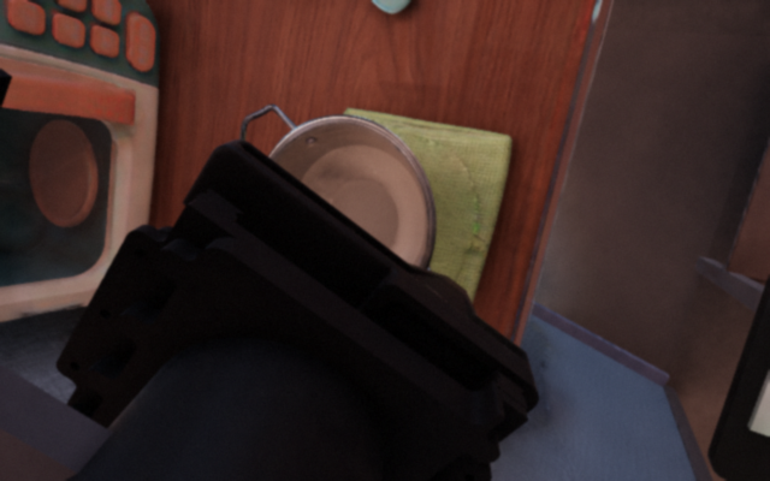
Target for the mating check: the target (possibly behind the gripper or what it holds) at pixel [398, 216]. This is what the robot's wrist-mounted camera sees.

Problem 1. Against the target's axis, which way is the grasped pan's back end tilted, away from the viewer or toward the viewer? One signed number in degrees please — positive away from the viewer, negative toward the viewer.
-1
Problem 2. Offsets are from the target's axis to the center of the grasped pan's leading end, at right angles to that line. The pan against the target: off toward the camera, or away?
away
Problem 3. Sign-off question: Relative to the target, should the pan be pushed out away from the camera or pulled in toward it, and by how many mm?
In toward the camera, 7 mm
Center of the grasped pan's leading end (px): (363, 219)
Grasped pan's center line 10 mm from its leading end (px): (354, 220)
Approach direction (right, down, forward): [0.43, -0.09, 0.90]
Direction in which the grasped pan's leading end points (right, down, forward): [0.42, -0.09, 0.90]
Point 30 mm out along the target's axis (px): (374, 219)
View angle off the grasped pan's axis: 28°
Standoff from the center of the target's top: 30 mm
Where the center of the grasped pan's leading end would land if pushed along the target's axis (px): (387, 217)
